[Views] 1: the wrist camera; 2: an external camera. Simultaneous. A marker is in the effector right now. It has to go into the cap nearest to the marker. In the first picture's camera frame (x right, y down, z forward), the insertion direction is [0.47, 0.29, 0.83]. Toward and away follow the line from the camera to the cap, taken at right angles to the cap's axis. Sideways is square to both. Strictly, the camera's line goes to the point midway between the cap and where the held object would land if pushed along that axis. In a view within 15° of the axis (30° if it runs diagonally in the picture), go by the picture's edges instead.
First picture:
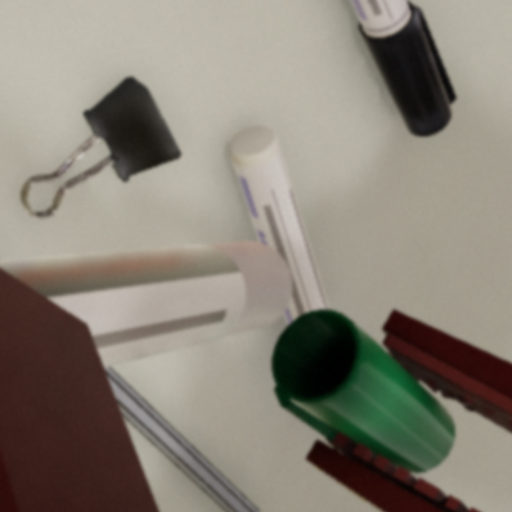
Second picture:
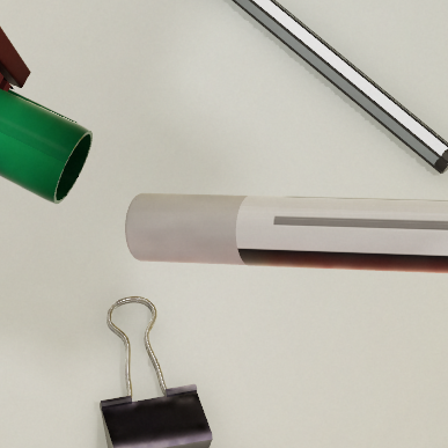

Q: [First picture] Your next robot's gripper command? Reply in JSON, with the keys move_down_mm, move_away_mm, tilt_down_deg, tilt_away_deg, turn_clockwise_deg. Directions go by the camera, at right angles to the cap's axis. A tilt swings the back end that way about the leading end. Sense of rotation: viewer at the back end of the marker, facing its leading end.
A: {"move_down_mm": 2.6, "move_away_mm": -6.6, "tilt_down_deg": -13, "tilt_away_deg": 25, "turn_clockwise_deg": 0}
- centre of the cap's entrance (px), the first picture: (315, 355)
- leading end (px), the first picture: (252, 285)
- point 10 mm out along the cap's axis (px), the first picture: (286, 333)
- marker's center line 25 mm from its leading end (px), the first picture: (197, 294)
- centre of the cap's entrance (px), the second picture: (73, 167)
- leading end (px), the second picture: (138, 226)
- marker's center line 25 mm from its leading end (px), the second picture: (255, 230)
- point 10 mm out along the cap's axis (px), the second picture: (118, 189)
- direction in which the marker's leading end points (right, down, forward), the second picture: [-0.87, 0.01, 0.49]
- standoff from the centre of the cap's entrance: 15.8 mm
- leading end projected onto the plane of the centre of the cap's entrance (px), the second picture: (67, 192)
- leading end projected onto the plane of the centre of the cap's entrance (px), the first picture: (298, 322)
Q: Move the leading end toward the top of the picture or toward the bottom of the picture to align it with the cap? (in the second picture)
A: up
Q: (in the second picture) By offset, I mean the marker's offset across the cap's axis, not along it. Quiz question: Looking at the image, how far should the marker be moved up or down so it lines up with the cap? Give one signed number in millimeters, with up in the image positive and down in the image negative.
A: +4.8 mm
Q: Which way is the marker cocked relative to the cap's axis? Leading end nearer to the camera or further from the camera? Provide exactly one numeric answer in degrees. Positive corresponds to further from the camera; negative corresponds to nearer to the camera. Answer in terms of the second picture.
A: 18
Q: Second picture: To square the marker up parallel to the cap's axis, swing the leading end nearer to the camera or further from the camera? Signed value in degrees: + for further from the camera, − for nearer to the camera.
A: -18
